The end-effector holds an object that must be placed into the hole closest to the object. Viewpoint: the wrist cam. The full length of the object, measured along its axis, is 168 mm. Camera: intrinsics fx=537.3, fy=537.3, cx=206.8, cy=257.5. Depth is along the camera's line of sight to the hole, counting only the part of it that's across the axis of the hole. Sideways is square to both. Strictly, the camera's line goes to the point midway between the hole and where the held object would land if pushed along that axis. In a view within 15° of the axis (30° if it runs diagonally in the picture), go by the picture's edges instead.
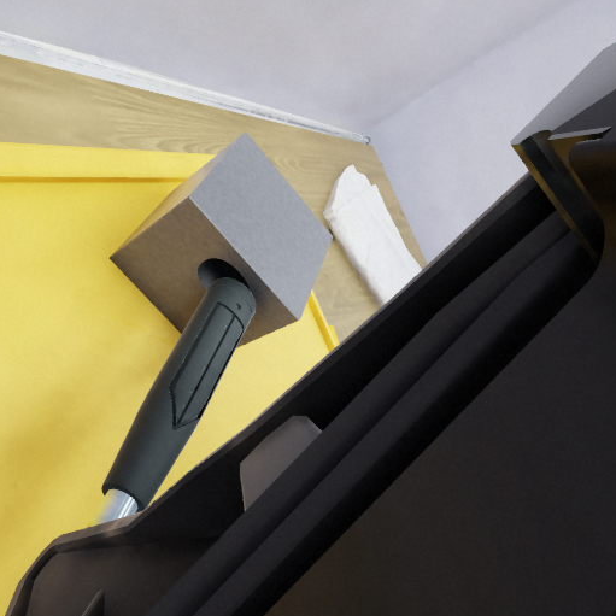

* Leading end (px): [234, 294]
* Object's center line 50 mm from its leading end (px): [177, 399]
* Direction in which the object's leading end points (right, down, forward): [0.37, -0.55, 0.75]
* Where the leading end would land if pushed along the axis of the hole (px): [235, 293]
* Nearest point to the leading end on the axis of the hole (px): [222, 284]
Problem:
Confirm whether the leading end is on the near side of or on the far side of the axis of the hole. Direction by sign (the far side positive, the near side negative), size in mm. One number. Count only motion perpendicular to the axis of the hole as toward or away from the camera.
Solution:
+1.5
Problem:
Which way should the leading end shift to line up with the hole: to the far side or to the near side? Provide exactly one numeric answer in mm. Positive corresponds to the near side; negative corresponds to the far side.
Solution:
+1.5
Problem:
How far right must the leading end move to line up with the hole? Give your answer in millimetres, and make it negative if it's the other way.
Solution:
-5.6
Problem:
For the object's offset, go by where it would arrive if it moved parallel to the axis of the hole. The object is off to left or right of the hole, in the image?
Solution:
Right
